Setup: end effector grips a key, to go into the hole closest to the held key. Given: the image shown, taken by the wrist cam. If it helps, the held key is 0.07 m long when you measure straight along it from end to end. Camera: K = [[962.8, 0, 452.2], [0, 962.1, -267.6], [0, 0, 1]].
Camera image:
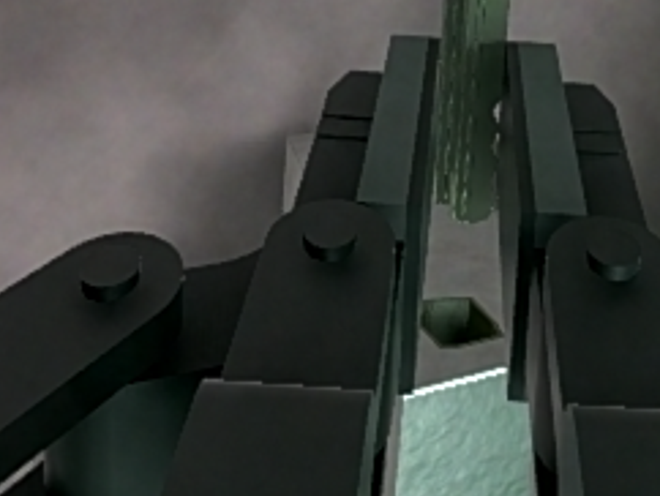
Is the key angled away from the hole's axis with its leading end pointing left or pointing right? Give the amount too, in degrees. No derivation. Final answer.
right, 1 deg
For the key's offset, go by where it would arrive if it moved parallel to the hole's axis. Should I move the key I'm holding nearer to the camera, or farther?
I should move it farther.
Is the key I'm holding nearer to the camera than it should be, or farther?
It's nearer than it should be.
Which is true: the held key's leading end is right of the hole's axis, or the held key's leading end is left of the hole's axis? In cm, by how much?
left, 0.1 cm
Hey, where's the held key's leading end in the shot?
(460, 212)
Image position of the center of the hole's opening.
(454, 320)
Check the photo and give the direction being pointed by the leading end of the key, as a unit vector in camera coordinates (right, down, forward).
[-0.06, 0.99, 0.12]
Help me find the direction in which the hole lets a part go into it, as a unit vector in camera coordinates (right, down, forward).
[-0.08, 0.99, 0.12]
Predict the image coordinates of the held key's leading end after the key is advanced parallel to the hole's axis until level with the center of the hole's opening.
(448, 343)
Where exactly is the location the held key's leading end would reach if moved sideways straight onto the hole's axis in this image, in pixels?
(465, 193)
